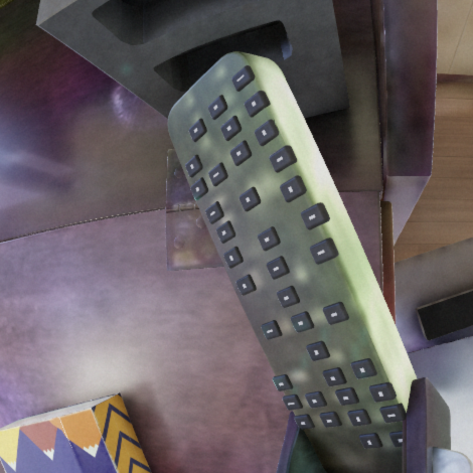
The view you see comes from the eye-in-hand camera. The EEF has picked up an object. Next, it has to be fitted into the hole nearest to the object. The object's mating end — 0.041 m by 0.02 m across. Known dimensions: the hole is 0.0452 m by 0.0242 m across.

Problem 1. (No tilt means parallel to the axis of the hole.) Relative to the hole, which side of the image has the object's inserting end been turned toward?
Left

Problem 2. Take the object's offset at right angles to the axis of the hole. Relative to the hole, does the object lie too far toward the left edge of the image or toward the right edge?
It lies too far toward the left edge.

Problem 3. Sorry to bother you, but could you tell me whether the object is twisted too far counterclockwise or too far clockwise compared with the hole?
Counterclockwise

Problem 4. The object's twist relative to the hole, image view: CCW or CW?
CCW

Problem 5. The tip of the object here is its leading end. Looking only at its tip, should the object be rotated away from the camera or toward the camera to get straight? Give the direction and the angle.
Away from the camera, 3°

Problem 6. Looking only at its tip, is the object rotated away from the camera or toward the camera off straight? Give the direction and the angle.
Toward the camera, 3°
